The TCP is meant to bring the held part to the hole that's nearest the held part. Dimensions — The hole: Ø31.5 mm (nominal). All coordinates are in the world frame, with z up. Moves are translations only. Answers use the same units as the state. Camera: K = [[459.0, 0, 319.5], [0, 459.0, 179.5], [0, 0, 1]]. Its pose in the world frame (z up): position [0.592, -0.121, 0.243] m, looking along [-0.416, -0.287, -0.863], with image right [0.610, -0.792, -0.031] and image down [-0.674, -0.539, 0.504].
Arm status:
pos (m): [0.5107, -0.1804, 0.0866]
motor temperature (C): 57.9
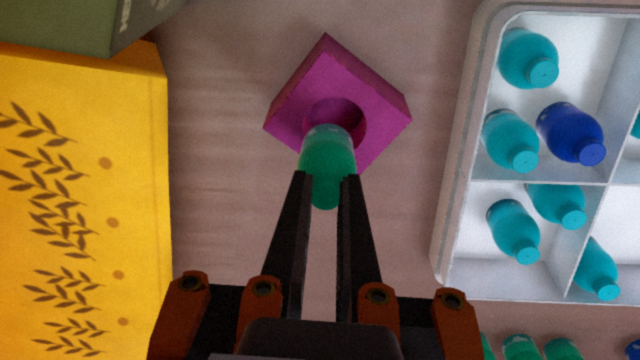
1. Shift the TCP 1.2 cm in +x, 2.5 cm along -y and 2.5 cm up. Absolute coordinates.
[0.5227, -0.2054, 0.1116]
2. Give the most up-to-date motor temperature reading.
57.9 C
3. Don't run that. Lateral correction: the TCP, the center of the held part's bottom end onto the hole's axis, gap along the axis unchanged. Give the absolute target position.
[0.5148, -0.1811, 0.0866]
